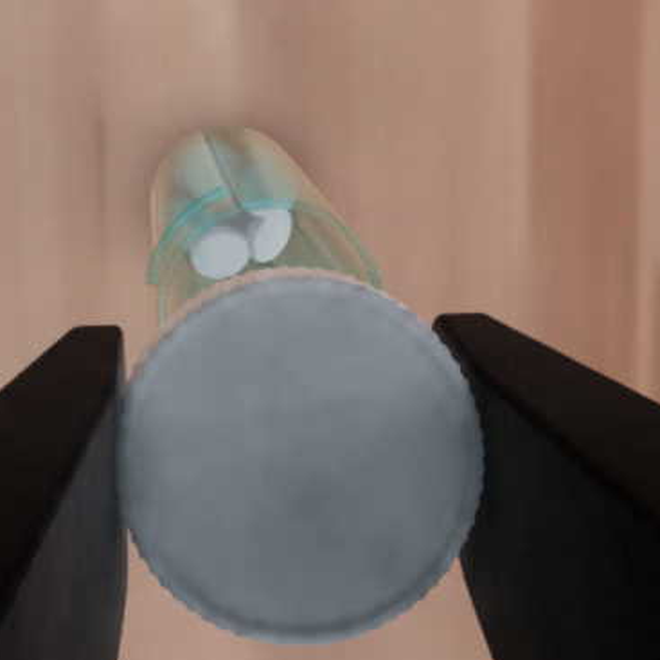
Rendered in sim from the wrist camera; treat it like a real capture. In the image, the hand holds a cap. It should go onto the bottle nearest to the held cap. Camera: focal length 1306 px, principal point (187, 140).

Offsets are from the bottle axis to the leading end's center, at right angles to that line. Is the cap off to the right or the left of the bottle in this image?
The left
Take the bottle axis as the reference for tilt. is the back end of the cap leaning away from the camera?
no
